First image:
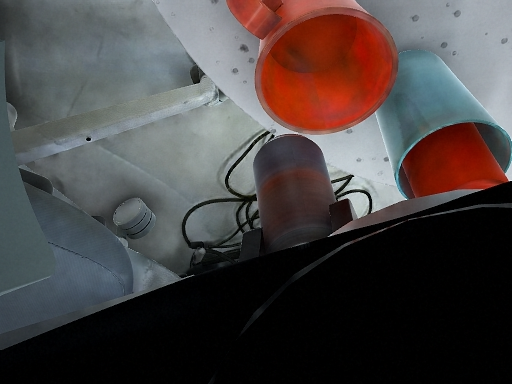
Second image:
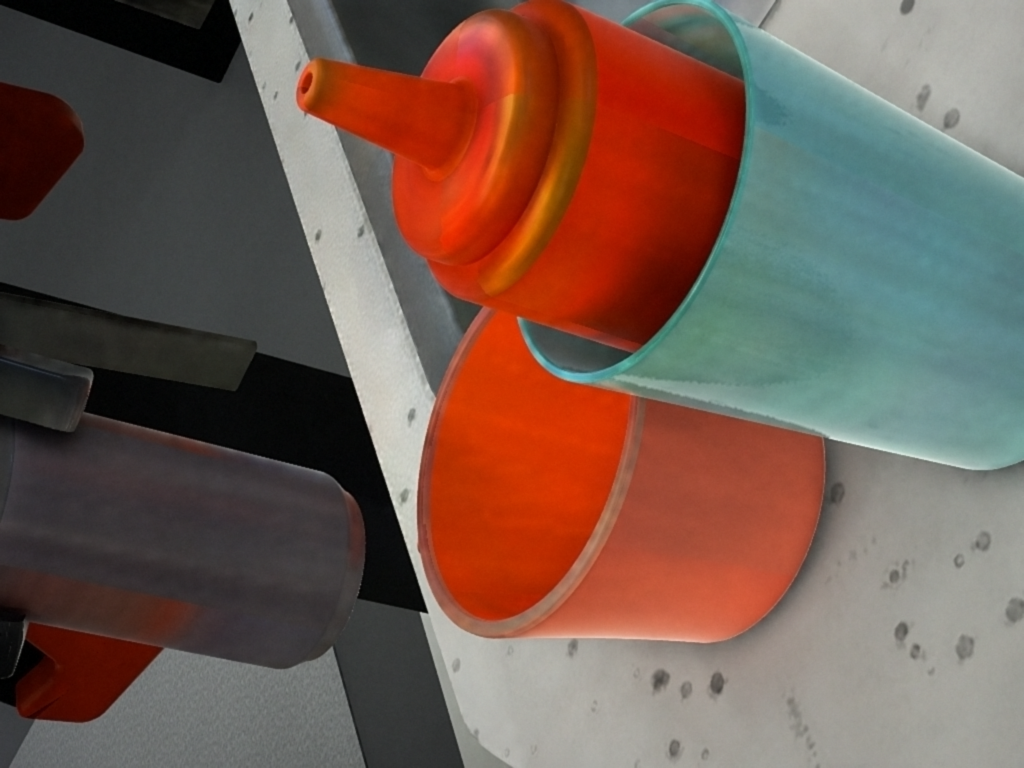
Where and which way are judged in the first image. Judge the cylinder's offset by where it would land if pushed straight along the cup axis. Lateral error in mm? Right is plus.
-24 mm
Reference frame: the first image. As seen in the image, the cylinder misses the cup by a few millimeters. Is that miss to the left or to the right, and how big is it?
To the left, 24 mm
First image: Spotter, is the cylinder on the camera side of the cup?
No
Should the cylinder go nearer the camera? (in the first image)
Yes
